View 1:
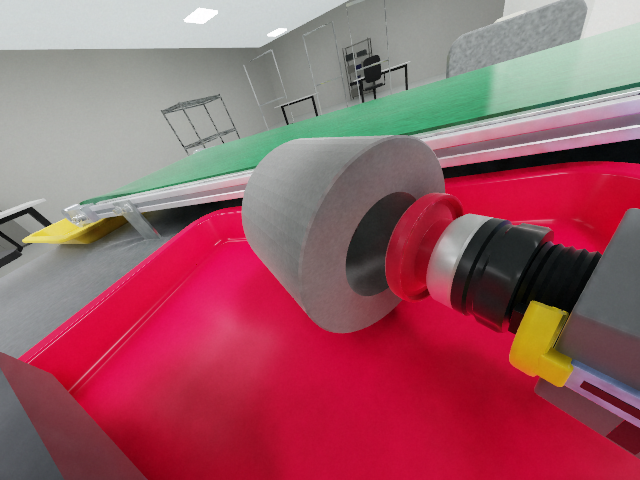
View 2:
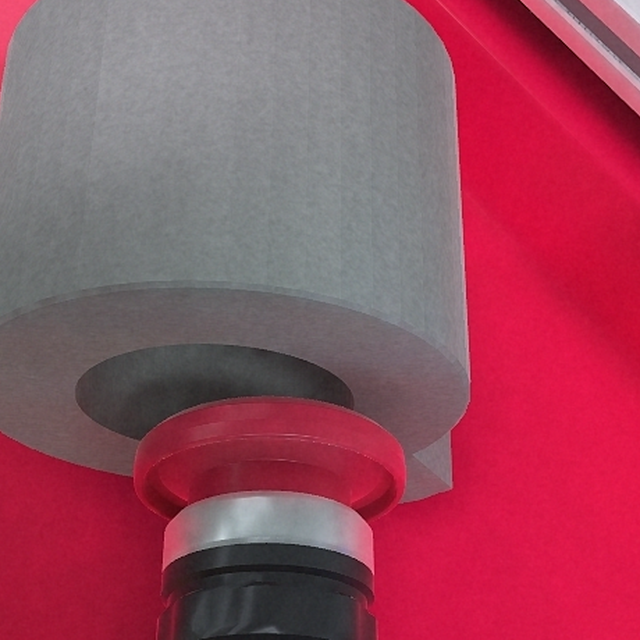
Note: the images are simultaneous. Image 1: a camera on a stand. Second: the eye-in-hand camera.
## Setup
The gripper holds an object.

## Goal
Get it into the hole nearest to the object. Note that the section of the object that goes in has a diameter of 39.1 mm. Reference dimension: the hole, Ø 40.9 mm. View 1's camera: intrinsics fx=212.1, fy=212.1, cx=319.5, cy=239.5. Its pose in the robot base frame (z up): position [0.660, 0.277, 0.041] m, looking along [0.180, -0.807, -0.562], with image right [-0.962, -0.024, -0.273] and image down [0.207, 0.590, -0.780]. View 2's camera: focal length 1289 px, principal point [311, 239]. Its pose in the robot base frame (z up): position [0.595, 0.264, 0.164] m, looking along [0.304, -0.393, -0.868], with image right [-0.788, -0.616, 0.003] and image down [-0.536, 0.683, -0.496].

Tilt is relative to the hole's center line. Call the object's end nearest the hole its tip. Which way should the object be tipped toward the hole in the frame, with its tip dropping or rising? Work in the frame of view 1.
rising

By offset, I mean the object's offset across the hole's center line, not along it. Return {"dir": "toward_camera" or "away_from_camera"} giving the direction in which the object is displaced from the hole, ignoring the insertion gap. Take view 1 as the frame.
{"dir": "away_from_camera"}

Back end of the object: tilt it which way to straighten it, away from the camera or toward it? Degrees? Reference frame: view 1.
Away from the camera, 2°
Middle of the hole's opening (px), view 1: [387, 247]
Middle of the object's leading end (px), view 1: [414, 244]
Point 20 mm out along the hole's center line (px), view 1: [441, 272]
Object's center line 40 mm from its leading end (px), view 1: [574, 299]
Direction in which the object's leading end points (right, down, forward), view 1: [-0.56, -0.29, 0.78]
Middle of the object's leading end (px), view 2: [270, 440]
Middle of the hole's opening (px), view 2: [215, 403]
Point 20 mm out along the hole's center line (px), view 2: [208, 536]
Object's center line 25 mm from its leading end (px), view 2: [267, 610]
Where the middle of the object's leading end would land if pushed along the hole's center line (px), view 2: [271, 409]
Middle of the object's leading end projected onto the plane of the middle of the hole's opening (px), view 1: [402, 240]

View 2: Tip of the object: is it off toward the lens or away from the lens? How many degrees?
Away from the lens, 3°
